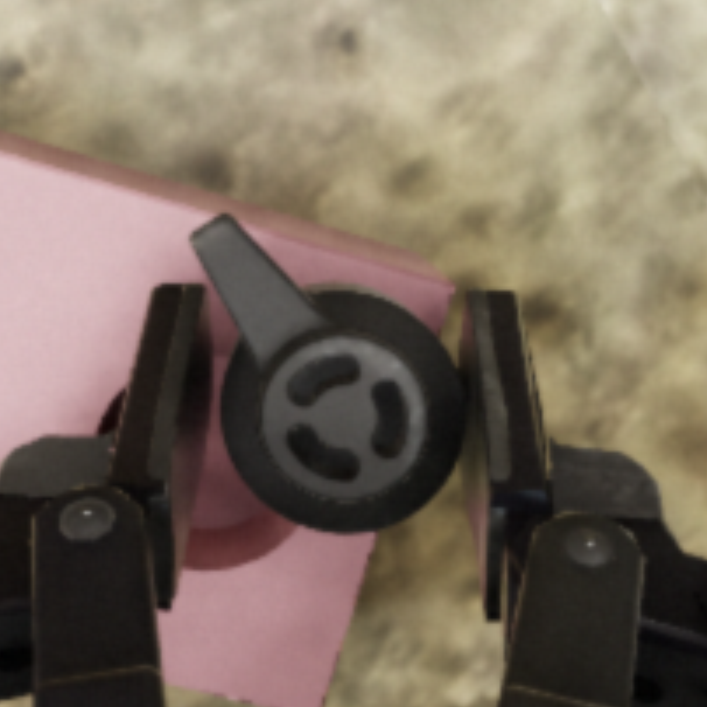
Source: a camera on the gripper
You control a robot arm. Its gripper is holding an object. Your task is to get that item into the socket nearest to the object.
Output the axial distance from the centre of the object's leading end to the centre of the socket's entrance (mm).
3 mm
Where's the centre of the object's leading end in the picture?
[337, 389]
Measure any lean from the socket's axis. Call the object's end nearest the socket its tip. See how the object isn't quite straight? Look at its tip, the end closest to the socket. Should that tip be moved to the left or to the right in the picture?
Left
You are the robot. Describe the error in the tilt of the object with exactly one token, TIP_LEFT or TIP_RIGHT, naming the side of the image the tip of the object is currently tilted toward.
TIP_RIGHT
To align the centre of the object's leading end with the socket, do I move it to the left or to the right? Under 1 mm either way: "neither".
left
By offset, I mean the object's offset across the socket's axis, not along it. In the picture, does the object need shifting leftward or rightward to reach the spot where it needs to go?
It needs shifting leftward.
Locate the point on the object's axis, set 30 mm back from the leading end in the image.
[348, 414]
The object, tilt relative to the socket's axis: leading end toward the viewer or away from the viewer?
away
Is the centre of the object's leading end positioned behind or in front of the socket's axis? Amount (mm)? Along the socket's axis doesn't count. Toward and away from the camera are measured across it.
in front, 7 mm
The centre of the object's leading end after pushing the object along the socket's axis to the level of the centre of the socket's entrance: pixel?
[334, 384]
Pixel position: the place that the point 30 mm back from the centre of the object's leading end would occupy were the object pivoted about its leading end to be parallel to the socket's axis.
[364, 447]
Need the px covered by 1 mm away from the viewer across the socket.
6.8
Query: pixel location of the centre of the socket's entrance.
[207, 463]
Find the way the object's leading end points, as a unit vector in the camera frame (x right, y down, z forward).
[-0.04, 0.02, 1.00]
